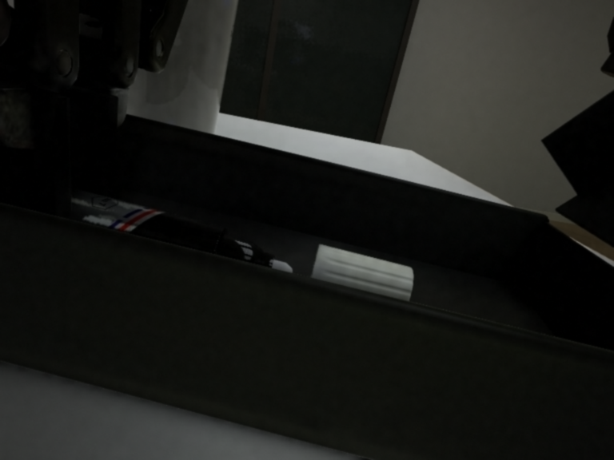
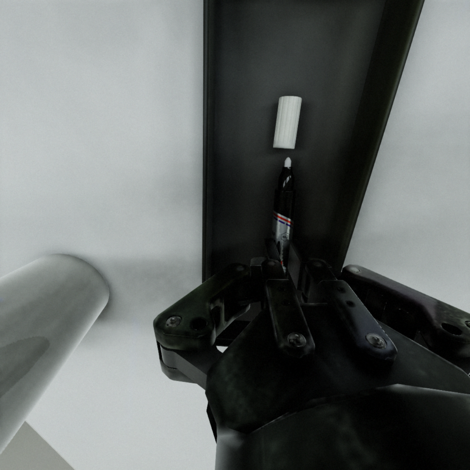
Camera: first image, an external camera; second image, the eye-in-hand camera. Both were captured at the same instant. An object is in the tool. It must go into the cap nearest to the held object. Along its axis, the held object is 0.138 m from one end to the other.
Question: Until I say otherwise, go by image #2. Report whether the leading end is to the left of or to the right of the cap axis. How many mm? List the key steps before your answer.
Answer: Leading end at (288, 157), cap at (283, 148)
Gap along the axis ≈ 5.2 mm
Pushed straight in, it lands at (289, 148)
Its miss has a component of 6.0 px to the right
Scale that way ≈ 1.58 px/mm
Offset = 6.0 / 1.58 = 3.8 mm
So: right, 3.8 mm

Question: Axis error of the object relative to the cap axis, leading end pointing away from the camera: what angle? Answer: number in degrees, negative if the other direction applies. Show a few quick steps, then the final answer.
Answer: Leading end at (288, 157)
50 mm back along its center line: (282, 228)
If it were straight, that would be at (277, 227)
The difference has a component of 0.6 px nearer to the camera
At about 0.47 px/mm, that's 0.6 / 0.47 = 1.3 mm
Its back end leans asin(1.3 / 50) = 1° that way, so its leading end points further from the camera
So: 1

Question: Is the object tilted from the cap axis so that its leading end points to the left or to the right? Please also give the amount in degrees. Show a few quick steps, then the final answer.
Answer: Leading end at (288, 157)
50 mm back along its center line: (282, 228)
If it were straight, that would be at (277, 227)
The difference has a component of 4.6 px to the right
At about 1.37 px/mm, that's 4.6 / 1.37 = 3.4 mm
Its back end leans asin(3.4 / 50) = 4° that way, so its leading end points to the left
So: left, 4°

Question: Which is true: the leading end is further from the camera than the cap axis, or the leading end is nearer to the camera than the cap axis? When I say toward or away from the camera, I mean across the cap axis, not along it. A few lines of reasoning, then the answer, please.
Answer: Image #2: leading end at (288, 157), cap at (283, 148)
Image #1: leading end at (292, 272), cap at (313, 266)
Let g be the gap along the axis, d the offset away from image #2's camera, and s the offset to the right in image #2
s ≈ 3.8 mm
In image #2 it looks 5.2 mm out along the axis: 1.0 g - 0.02 d = 5.2
In image #1 it looks 2.9 mm across the axis (down is positive): 0.96 d + 0.27 s = 2.9
Solving: g = 5.2 mm, d = 2.0 mm
So: further
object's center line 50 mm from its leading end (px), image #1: (118, 228)
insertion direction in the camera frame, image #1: [0.97, 0.24, -0.03]
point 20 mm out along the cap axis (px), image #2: (279, 179)
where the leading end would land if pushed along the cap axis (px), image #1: (310, 276)

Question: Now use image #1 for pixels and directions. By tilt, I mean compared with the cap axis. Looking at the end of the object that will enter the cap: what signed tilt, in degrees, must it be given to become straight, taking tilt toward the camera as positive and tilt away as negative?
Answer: 4°

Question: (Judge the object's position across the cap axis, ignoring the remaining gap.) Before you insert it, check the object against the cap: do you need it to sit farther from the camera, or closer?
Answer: Farther
